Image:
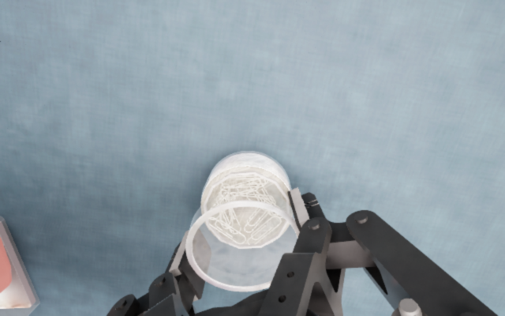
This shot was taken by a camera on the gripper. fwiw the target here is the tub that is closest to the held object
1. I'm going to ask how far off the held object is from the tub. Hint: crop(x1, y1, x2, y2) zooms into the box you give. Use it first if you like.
crop(160, 120, 330, 290)
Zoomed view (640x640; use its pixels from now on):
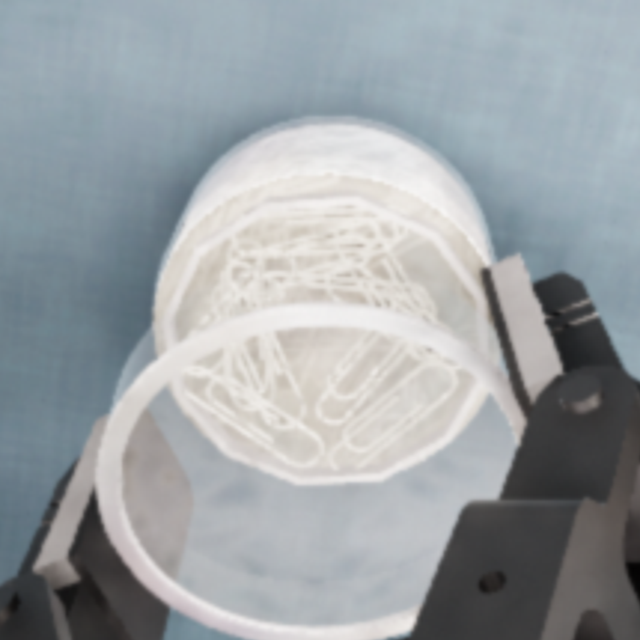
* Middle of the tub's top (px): (326, 349)
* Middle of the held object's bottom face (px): (320, 433)
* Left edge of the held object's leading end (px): (111, 426)
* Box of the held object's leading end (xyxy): [112, 256, 525, 581]
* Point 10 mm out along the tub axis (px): (323, 382)
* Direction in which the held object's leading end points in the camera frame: [-0.04, -0.42, 0.91]
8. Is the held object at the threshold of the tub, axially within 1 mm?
No
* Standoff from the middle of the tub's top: 18.4 mm
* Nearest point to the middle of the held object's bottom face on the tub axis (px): (320, 414)
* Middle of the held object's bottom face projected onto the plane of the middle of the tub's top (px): (326, 366)
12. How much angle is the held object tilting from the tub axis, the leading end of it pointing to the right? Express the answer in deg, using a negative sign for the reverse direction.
-4
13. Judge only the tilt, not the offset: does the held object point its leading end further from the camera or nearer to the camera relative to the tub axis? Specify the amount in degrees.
6° nearer
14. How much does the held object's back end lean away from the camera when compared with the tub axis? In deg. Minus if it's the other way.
6
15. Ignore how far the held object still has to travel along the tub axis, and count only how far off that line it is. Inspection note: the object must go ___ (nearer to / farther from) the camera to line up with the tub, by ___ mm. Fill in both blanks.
Nearer to, 3.3 mm
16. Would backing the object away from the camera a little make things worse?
Yes
